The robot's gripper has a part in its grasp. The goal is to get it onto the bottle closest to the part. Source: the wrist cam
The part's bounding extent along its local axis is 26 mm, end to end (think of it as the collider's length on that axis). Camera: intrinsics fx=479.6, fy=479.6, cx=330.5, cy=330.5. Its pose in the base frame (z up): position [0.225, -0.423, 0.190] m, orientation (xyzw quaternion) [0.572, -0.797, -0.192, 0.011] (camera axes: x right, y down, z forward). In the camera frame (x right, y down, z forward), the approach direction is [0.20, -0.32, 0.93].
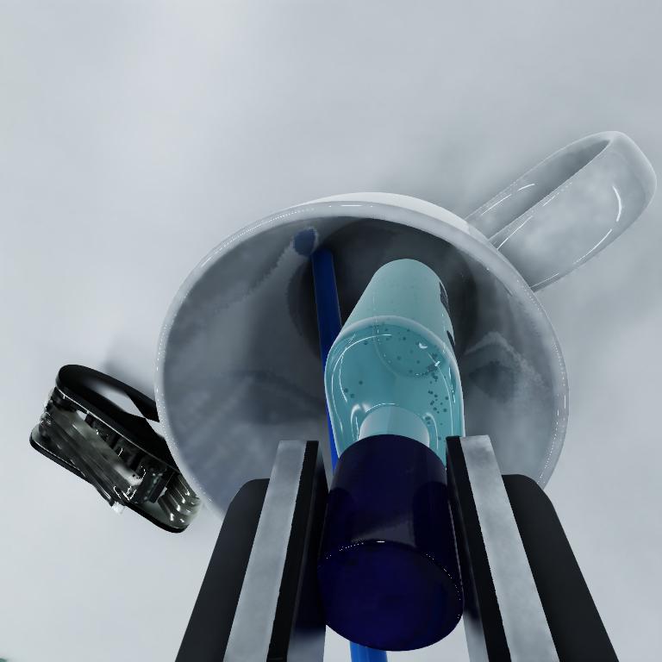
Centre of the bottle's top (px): [394, 438]
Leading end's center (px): [390, 480]
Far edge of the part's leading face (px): [383, 523]
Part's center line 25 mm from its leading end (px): [384, 593]
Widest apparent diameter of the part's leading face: 115 px
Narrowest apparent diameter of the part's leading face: 90 px
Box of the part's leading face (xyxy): [334, 432, 448, 524]
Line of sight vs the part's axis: 40°
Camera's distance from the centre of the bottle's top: 10.9 cm
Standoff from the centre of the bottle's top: 13 mm
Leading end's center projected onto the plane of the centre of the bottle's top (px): [395, 446]

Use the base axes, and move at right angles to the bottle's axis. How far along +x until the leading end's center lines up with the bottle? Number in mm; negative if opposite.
2

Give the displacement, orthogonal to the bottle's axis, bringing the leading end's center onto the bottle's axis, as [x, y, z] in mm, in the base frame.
[1.9, -0.4, 0.0]

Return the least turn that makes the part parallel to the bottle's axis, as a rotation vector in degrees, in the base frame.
[-2, 5, 0]

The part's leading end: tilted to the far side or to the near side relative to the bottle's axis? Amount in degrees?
Near side, 4°

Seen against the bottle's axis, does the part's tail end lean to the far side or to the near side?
Far side

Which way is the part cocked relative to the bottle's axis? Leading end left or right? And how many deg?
Left, 4°

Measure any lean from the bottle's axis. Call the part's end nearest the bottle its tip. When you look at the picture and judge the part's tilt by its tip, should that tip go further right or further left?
The tip should go further right.

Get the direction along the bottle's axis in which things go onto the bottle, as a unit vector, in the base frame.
[0.00, 0.00, -1.00]

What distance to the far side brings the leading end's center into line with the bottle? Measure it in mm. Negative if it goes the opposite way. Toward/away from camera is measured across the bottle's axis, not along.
-2

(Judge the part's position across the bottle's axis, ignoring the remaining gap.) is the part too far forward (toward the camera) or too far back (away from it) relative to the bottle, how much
too far back, 2 mm
